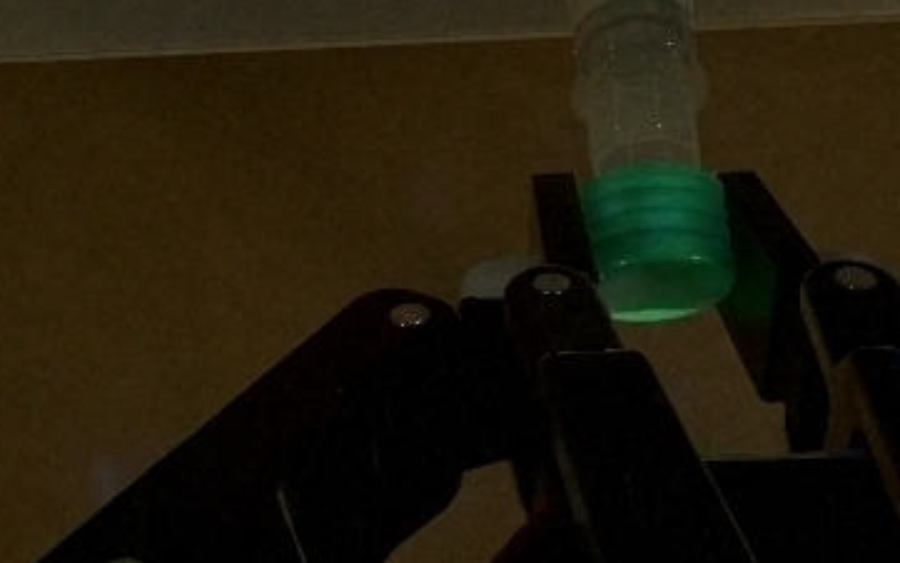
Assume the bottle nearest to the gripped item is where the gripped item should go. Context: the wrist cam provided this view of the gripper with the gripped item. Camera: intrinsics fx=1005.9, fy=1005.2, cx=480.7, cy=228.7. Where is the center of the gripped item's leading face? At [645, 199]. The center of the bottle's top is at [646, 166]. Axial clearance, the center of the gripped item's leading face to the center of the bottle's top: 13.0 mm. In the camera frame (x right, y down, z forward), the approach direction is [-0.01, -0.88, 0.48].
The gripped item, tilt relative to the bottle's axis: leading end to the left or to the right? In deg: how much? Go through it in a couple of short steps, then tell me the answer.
Leading end at [645, 199]
10 mm back along its center line: [651, 254]
If it were straight, that would be at [650, 253]
The difference has a component of 1.2 px to the right
At about 6.32 px/mm, that's 1.2 / 6.32 = 0.2 mm
Its tail end leans asin(0.2 / 10) = 1° that way, so its leading end points to the left
Answer: 1° left
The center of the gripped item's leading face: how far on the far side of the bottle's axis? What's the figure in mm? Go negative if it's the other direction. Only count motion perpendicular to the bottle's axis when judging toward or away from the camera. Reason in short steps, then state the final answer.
Leading end at [645, 199], bottle at [646, 166]
Gap along the axis ≈ 13.0 mm
Pushed straight on, it lands at [638, 134]
Its miss has a component of 32.6 px nearer to the camera
Scale that way ≈ 3.06 px/mm
Offset = 32.6 / 3.06 = 10.7 mm
Answer: -10.7
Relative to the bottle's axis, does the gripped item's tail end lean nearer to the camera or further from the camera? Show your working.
Leading end at [645, 199]
10 mm back along its center line: [651, 254]
If it were straight, that would be at [650, 253]
The difference has a component of 1.0 px further from the camera
At about 2.8 px/mm, that's 1.0 / 2.8 = 0.4 mm
Its tail end leans asin(0.4 / 10) = 2° that way, so its leading end points nearer to the camera
Answer: further
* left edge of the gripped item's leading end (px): [566, 209]
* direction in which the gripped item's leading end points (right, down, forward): [-0.03, -0.89, 0.45]
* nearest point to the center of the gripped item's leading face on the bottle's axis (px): [652, 229]
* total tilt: 2°
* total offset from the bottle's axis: 10.7 mm
